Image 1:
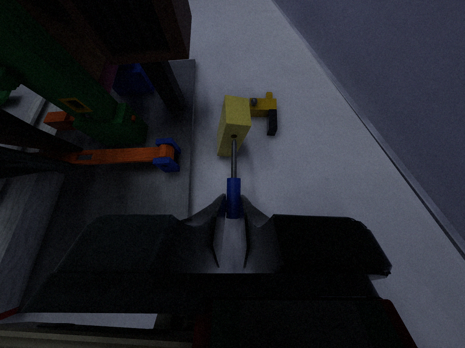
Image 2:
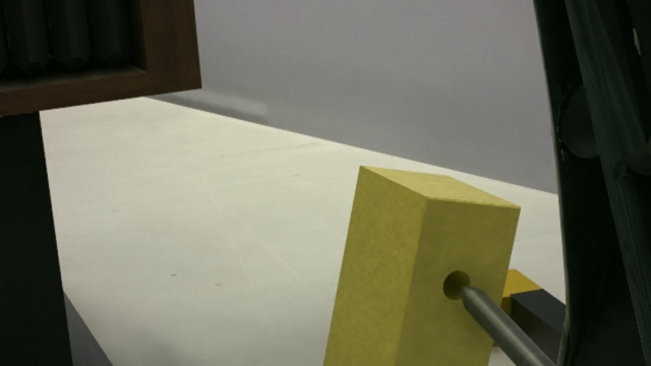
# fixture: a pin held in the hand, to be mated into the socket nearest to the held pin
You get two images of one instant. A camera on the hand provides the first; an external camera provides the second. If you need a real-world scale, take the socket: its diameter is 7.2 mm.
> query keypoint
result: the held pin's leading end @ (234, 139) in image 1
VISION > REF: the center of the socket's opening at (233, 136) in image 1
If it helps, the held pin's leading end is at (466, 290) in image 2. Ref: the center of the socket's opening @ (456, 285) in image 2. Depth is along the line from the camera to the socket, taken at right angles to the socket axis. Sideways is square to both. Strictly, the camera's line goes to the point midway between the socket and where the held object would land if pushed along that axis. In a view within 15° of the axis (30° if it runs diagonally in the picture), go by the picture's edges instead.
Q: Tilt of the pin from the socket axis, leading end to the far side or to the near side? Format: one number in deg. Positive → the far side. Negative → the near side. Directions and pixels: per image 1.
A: -10

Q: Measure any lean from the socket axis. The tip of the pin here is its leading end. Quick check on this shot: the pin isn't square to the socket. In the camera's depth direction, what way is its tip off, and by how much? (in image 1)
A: Toward the camera, 10°

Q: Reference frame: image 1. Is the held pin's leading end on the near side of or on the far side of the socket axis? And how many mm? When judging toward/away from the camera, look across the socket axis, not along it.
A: 0 mm

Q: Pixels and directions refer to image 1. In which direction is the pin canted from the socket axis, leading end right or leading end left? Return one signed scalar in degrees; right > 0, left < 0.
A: 4

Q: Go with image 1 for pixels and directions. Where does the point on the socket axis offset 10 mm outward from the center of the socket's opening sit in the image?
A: (234, 144)

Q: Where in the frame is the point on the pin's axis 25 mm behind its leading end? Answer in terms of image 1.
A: (234, 161)

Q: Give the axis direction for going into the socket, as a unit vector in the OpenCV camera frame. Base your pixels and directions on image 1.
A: [-0.05, -0.94, 0.33]

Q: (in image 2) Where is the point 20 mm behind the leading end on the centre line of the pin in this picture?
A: (506, 334)

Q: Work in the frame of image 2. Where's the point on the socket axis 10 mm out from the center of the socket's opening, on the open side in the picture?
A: (478, 298)

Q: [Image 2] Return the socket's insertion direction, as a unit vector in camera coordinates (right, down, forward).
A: [-0.39, -0.21, 0.90]

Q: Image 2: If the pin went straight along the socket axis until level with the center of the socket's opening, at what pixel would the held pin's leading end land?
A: (457, 285)

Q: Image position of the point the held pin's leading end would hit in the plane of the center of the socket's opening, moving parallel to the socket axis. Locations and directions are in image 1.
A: (234, 136)
